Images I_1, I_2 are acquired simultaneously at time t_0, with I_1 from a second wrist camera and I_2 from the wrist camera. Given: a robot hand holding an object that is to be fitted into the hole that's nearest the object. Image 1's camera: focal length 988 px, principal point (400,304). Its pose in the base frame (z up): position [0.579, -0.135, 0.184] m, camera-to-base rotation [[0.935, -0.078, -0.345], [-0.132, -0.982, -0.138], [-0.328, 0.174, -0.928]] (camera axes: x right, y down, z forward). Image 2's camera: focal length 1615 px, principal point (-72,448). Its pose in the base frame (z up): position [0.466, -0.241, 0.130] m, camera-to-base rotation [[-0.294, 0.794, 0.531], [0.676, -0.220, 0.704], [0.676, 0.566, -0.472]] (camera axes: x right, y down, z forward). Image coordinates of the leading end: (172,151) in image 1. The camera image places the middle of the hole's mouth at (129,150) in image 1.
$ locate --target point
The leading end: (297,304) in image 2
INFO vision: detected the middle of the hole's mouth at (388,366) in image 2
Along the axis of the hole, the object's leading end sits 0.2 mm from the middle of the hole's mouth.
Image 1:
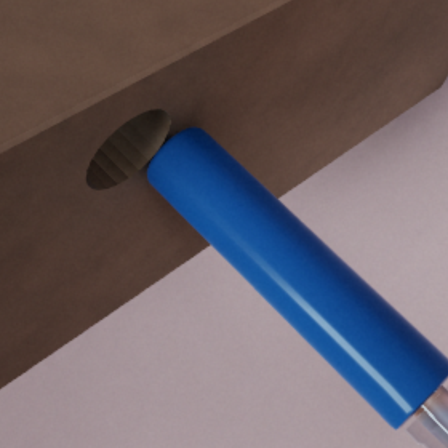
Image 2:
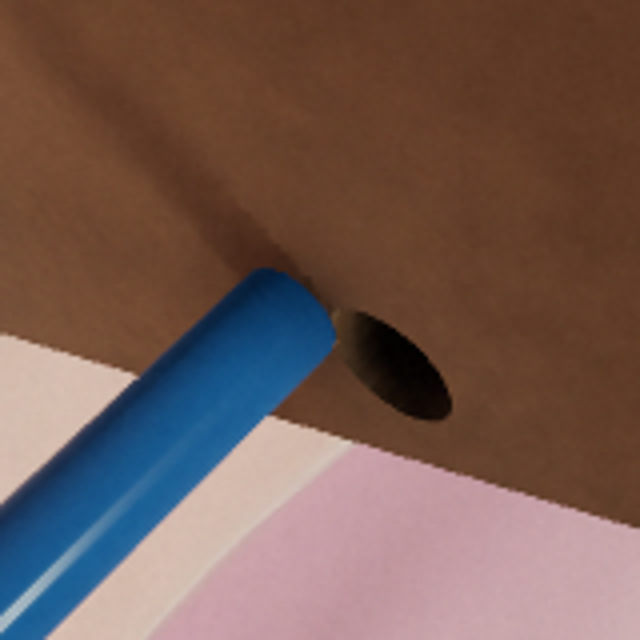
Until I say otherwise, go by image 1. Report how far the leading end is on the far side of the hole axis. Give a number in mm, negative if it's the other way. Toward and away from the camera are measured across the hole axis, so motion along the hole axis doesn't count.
8.0
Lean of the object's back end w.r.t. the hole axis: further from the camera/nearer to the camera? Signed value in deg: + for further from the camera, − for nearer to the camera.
1
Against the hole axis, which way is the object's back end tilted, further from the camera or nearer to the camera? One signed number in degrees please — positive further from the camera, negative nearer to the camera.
1
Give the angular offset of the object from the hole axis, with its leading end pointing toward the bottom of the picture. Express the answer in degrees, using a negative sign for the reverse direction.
1
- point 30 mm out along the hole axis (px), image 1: (324,346)
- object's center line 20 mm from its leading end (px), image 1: (294,270)
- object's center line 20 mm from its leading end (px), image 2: (117,478)
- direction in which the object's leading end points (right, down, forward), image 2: [0.72, -0.67, 0.18]
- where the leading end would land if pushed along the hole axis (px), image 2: (299,303)
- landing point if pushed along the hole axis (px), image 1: (170,150)
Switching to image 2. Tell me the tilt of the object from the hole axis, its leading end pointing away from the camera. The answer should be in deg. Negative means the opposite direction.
-1
